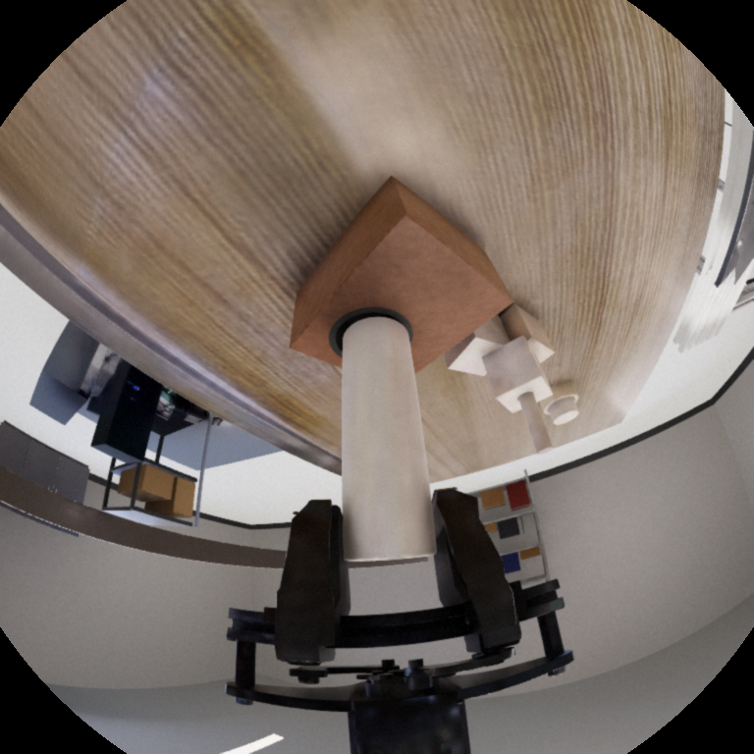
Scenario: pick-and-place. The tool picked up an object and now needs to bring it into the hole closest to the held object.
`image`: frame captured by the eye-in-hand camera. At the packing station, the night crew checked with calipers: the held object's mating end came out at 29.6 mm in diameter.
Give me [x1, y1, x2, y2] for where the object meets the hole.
[150, 260, 490, 600]
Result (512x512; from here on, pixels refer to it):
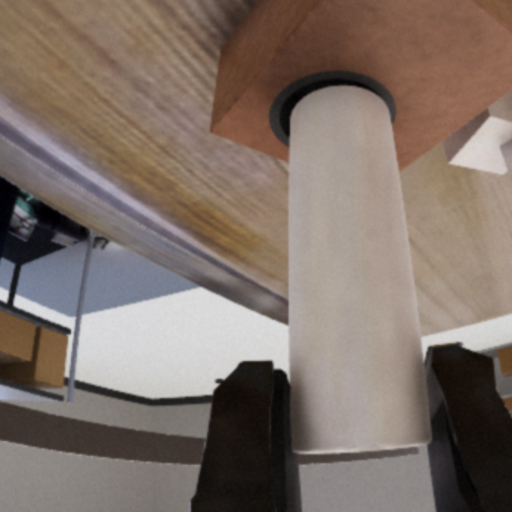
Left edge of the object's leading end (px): (290, 125)
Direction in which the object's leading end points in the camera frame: [-0.06, -0.82, 0.57]
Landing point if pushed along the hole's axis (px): (339, 116)
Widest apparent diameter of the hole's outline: 107 px
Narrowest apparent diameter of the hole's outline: 72 px
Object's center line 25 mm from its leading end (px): (345, 191)
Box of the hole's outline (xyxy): [279, 79, 386, 151]
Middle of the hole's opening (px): (332, 118)
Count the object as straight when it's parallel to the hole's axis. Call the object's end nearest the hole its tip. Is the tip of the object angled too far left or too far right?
Too far right
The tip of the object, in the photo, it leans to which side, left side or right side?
right
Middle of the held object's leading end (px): (340, 120)
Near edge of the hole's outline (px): (328, 79)
